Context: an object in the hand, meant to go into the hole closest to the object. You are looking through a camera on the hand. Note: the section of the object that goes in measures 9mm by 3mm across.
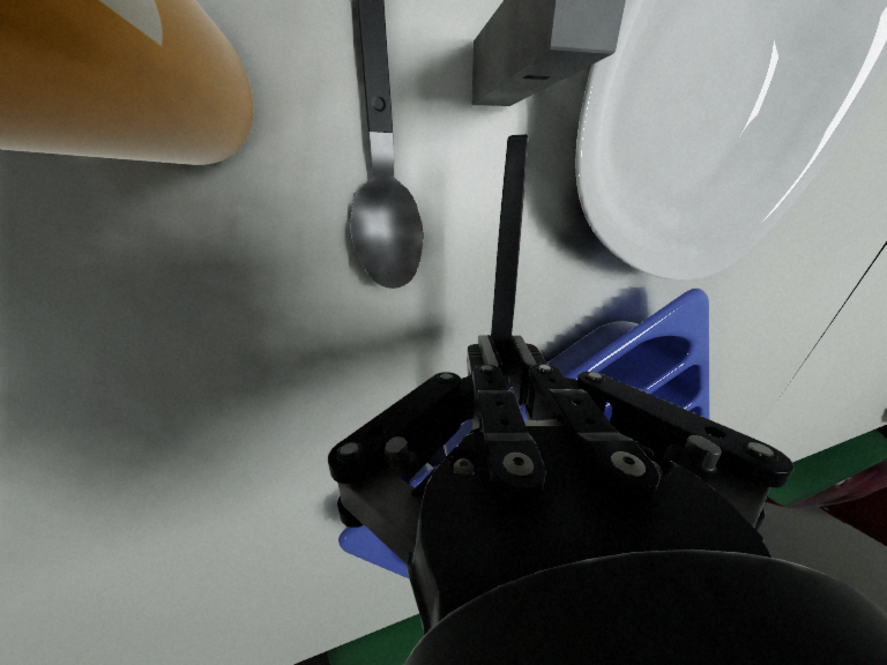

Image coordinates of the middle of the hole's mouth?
(536, 77)
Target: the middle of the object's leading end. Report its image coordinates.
(518, 134)
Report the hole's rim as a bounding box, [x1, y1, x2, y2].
[521, 75, 551, 79]
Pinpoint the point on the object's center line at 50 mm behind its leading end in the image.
(507, 257)
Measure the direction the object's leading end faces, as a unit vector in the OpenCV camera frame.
[0.00, -0.91, -0.41]
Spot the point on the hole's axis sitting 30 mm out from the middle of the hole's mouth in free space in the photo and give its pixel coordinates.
(527, 166)
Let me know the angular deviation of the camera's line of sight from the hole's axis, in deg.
78 deg
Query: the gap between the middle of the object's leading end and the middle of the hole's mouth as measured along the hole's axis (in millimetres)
18.5 mm
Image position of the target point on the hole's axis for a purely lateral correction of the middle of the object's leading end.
(530, 134)
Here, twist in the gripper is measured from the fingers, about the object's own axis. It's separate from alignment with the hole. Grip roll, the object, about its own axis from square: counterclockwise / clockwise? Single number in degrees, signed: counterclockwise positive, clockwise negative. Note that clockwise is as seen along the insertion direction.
18
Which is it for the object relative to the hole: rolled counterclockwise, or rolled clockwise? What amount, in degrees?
counterclockwise, 30 deg
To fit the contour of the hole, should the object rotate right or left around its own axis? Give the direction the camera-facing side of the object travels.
right
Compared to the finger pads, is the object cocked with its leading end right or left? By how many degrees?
0 deg
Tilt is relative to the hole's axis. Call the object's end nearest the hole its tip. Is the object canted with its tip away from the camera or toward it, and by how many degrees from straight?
Tip away from the camera, 4°
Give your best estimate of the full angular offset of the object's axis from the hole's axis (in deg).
4 deg
